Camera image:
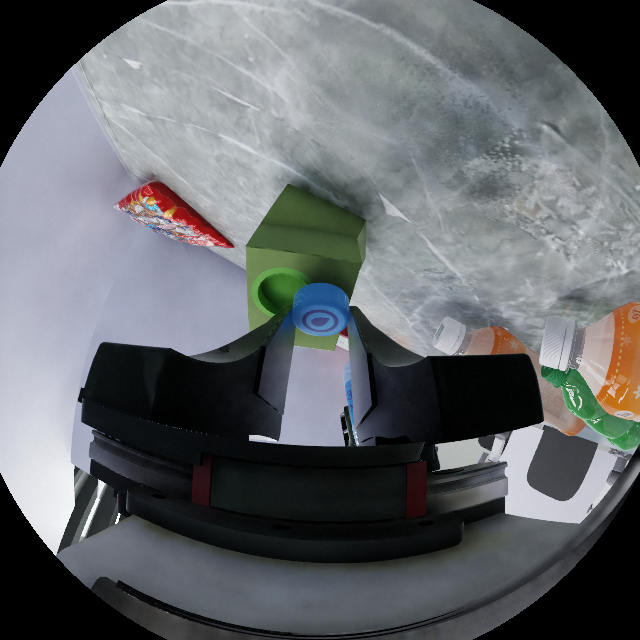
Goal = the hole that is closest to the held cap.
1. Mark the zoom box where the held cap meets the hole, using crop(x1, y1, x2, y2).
crop(250, 210, 460, 420)
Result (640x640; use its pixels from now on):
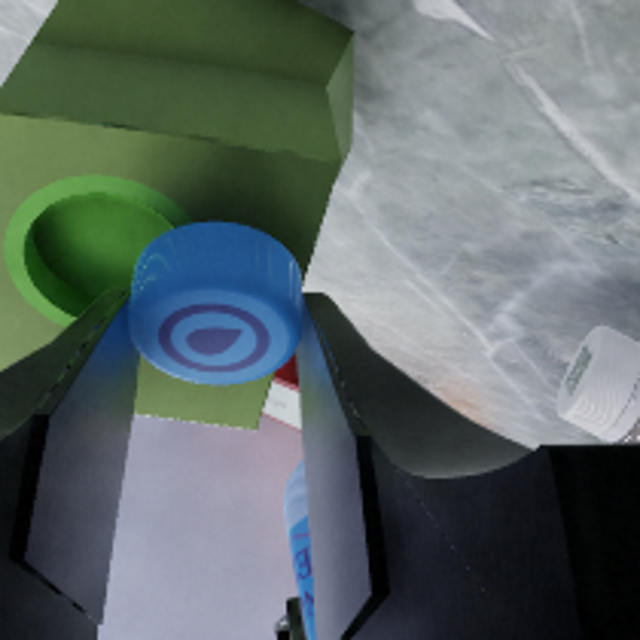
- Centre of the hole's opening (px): [104, 263]
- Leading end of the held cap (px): [217, 283]
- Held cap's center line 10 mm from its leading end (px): [215, 322]
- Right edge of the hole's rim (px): [187, 275]
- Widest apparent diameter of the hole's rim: 166 px
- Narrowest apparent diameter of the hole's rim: 129 px
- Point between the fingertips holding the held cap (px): [217, 281]
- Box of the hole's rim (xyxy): [23, 193, 187, 324]
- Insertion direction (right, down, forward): [0.04, -0.69, 0.72]
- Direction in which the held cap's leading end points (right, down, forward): [0.05, -0.78, 0.62]
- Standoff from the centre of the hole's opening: 0.0051 m
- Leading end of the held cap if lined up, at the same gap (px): [100, 279]
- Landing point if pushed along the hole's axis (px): [218, 267]
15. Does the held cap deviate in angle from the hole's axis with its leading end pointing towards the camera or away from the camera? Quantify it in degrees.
8° towards
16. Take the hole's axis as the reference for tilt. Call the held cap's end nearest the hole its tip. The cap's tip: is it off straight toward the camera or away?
Toward, by 8°.
